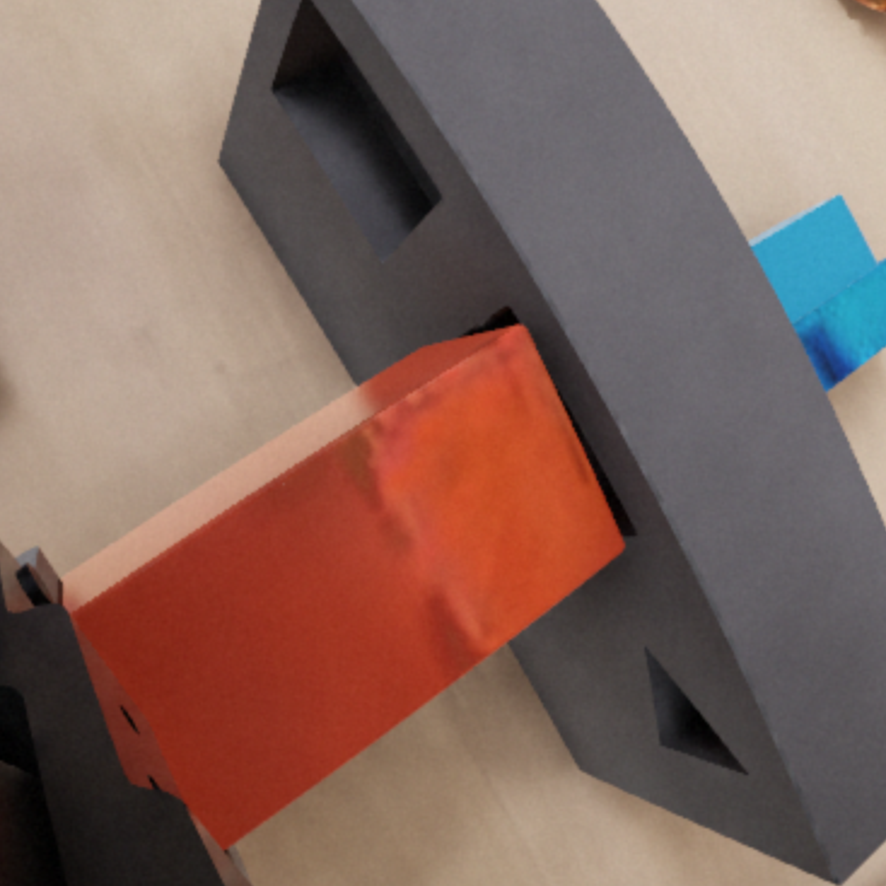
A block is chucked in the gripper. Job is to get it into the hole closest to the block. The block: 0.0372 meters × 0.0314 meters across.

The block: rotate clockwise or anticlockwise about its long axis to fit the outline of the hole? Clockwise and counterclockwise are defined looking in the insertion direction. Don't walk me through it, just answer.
Anticlockwise

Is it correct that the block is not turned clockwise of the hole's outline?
No

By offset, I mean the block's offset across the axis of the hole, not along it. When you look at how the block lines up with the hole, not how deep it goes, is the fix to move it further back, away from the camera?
Yes

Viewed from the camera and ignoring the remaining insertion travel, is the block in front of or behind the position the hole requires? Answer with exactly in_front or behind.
in_front

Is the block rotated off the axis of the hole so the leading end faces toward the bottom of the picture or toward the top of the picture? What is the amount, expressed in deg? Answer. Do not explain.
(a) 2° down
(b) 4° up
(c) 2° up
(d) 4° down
c

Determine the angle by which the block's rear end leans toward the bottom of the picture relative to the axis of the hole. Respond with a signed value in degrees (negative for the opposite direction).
2

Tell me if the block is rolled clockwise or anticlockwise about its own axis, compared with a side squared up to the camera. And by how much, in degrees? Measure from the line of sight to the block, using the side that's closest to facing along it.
17° clockwise

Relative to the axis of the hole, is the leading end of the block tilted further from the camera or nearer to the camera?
Further
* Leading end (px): [524, 438]
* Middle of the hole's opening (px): [529, 435]
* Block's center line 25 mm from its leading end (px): [399, 523]
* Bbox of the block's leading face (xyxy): [425, 321, 632, 546]
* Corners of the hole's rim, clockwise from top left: [435, 351], [508, 304], [639, 536], [544, 539]
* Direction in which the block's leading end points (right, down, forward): [0.80, -0.55, 0.25]
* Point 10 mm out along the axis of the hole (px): [480, 466]
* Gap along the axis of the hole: 2 mm
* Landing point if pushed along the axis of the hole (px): [535, 431]
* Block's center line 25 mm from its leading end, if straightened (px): [394, 521]
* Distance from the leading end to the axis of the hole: 3 mm
